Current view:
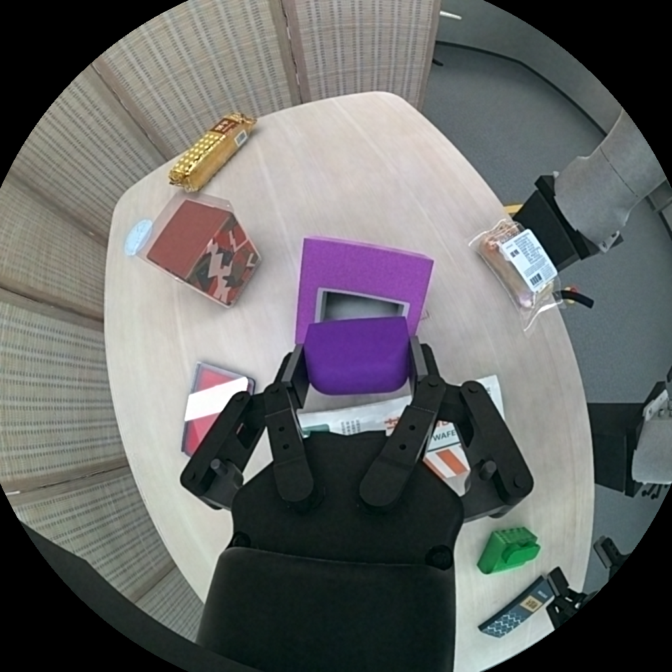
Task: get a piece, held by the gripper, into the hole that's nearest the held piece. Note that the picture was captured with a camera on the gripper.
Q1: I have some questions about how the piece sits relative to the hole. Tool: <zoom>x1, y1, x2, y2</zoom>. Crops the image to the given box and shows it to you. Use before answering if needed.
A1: <zoom>290, 270, 440, 420</zoom>
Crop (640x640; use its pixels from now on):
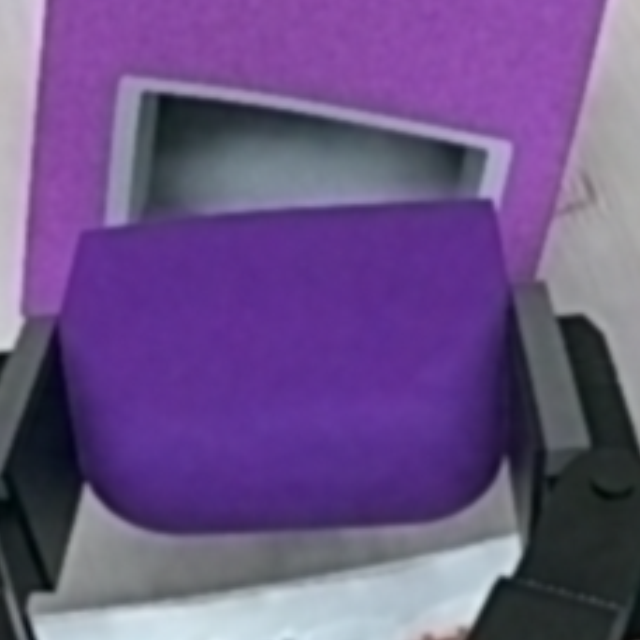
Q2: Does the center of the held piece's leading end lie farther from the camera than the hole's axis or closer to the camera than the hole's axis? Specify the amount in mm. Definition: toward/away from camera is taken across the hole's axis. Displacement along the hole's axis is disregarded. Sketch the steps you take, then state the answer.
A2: Leading end at (294, 279), hole at (302, 199)
Gap along the axis ≈ 36.8 mm
Pushed straight in, it lands at (303, 197)
Its miss has a component of 2.5 px closer to the camera
Scale that way ≈ 4.97 px/mm
Offset = 2.5 / 4.97 = 0.5 mm
=> closer, 0.5 mm
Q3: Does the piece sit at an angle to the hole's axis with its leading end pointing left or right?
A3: left
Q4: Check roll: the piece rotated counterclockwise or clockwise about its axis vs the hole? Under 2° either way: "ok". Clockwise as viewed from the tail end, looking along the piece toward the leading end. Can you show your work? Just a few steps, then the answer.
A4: Across its leading end, its midline runs from (100, 292) to (493, 266)
Matched to the hole, that would run from (95, 255) to (485, 303)
So it's rolled about 15° counterclockwise
=> counterclockwise
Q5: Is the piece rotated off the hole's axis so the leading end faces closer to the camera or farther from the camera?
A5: closer
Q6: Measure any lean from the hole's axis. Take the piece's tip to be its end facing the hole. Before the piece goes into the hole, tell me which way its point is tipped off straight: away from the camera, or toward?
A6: Toward
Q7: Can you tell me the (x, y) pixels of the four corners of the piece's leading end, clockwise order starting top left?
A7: (76, 221), (495, 190), (491, 332), (121, 355)
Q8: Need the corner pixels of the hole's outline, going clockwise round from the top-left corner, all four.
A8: (141, 85), (491, 147), (451, 308), (121, 249)
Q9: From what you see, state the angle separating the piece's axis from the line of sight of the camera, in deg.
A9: 45°
